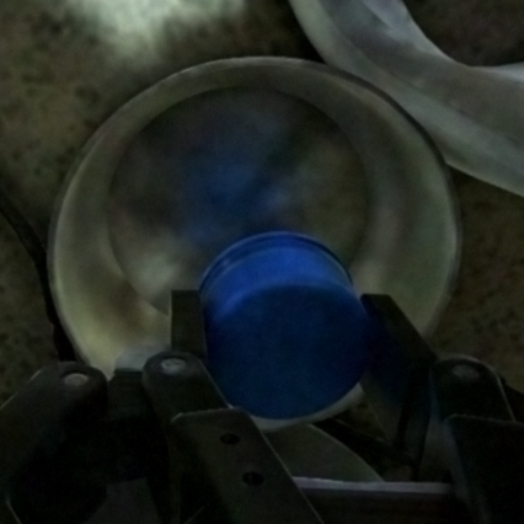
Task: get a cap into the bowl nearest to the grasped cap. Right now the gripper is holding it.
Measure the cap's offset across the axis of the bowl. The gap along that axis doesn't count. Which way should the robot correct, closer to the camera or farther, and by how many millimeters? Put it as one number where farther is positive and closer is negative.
-8.7 mm
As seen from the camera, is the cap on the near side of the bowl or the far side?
far
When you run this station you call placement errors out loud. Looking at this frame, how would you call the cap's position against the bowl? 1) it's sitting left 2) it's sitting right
2
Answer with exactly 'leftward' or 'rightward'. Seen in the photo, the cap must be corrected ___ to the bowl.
leftward
